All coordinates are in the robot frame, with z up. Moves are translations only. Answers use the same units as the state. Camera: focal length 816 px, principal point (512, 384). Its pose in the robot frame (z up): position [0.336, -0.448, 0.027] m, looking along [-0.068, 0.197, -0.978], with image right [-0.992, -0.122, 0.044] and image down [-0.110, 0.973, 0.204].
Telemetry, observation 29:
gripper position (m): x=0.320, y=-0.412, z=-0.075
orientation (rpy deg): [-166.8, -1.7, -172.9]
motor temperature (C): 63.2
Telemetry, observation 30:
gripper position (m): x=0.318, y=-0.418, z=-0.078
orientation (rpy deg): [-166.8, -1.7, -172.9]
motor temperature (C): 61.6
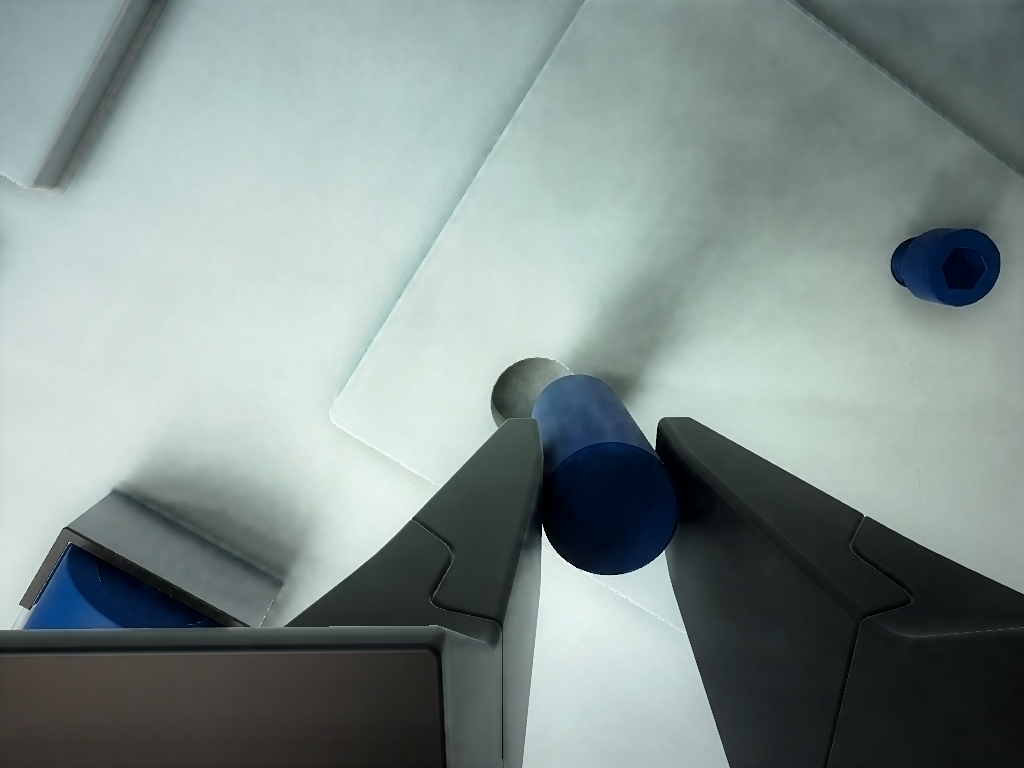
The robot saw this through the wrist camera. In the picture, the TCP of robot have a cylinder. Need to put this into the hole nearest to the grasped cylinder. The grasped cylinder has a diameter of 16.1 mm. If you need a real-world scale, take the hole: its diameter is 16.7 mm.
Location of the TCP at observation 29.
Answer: x=0.320, y=-0.412, z=-0.075
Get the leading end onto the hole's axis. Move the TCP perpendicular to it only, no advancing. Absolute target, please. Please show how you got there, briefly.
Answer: Now at x=0.318, y=-0.418, z=-0.078
Move by x=0.007, y=0.000, z=0.000
x: 0.318 + 0.007 = 0.325
y: -0.418 + 0.000 = -0.418
z: -0.078 + 0.000 = -0.078
=> x=0.325, y=-0.418, z=-0.078
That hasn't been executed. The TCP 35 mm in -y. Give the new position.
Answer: x=0.318, y=-0.453, z=-0.078
